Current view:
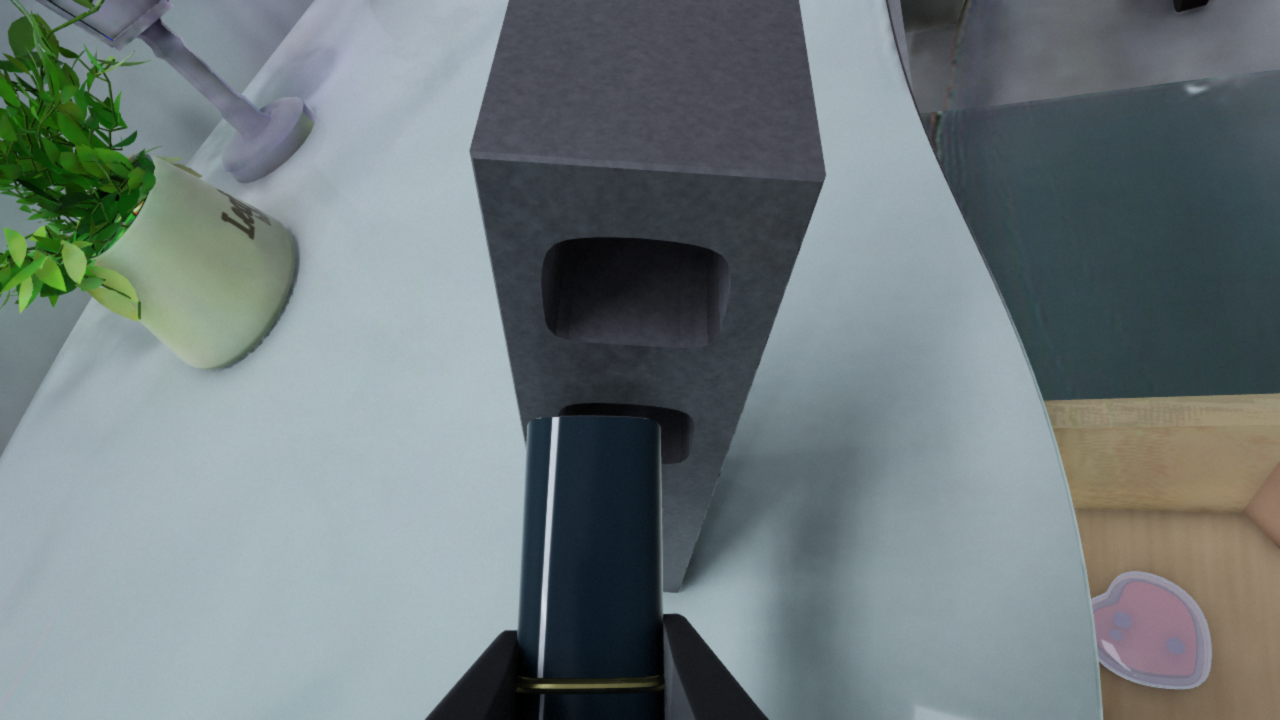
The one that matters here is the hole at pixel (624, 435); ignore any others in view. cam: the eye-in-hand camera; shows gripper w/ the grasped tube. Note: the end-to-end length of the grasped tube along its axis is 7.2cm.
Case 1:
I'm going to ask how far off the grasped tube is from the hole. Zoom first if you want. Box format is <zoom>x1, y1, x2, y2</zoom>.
<zoom>190, 90, 820, 720</zoom>
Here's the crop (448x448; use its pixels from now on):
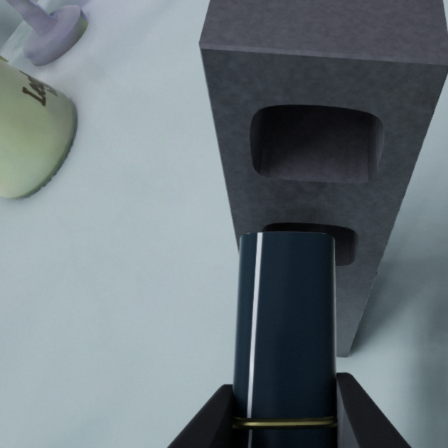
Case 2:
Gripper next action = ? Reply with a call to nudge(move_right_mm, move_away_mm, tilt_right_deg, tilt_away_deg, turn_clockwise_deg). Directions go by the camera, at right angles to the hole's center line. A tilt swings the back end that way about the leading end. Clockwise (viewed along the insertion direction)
nudge(5.3, 13.3, -4, -14, 0)
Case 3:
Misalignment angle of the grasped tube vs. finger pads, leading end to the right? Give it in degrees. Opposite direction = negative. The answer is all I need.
0
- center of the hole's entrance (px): [309, 245]
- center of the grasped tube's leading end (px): [287, 240]
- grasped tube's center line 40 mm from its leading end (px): [284, 435]
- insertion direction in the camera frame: [0.04, -0.83, 0.55]
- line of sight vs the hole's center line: 63 degrees
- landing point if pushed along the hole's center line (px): [289, 217]
